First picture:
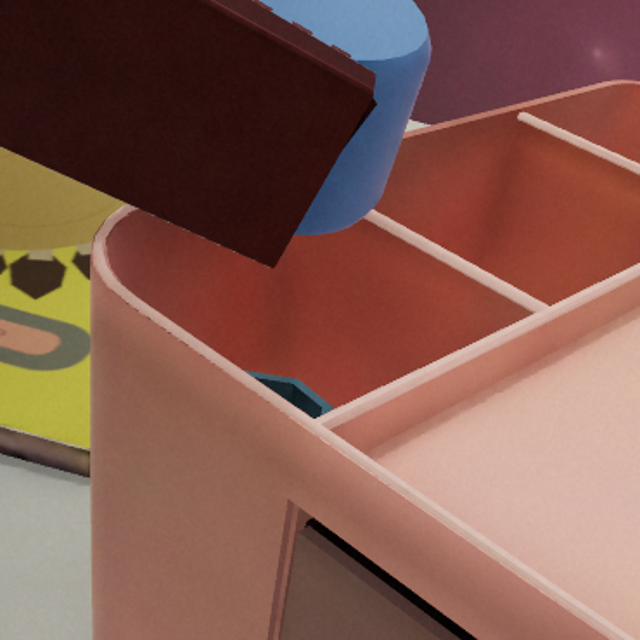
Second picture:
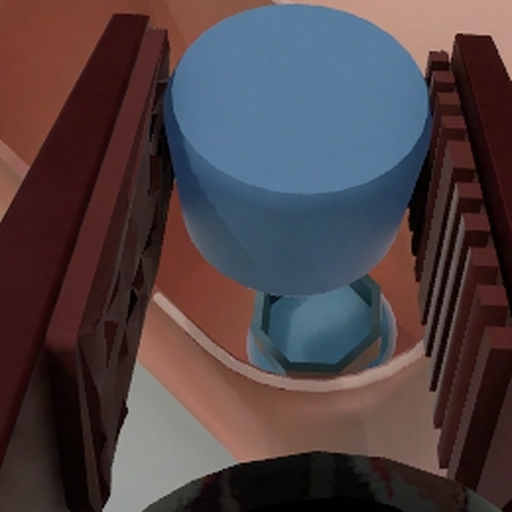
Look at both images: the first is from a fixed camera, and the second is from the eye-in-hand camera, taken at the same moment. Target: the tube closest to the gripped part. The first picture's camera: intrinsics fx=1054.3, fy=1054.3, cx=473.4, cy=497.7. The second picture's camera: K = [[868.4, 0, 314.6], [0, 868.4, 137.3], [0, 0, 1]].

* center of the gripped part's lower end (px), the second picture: (292, 208)
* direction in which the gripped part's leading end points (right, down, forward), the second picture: [-0.06, 0.64, 0.77]
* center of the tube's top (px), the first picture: (258, 411)
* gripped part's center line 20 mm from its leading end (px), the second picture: (300, 96)
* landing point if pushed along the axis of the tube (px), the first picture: (254, 409)
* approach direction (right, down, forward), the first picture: [-0.19, 0.77, 0.61]
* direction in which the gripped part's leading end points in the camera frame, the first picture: [-0.30, 0.66, 0.69]
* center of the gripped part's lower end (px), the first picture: (271, 172)
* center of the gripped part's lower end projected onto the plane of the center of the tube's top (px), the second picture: (313, 312)
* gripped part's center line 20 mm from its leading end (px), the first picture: (303, 3)
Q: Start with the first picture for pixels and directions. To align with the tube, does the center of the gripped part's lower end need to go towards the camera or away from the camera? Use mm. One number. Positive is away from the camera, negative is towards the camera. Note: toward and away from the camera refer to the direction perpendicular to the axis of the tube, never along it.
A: -0.6
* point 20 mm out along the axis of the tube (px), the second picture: (305, 252)
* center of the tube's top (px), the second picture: (316, 309)
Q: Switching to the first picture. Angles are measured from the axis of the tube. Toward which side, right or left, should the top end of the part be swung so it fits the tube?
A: left
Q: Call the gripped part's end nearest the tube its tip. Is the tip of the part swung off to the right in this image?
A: No.
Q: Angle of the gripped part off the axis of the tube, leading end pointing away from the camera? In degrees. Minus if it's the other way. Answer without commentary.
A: 8
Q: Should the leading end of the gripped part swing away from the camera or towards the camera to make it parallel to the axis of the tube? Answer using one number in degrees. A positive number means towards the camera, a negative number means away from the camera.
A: 8
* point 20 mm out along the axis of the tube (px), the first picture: (267, 278)
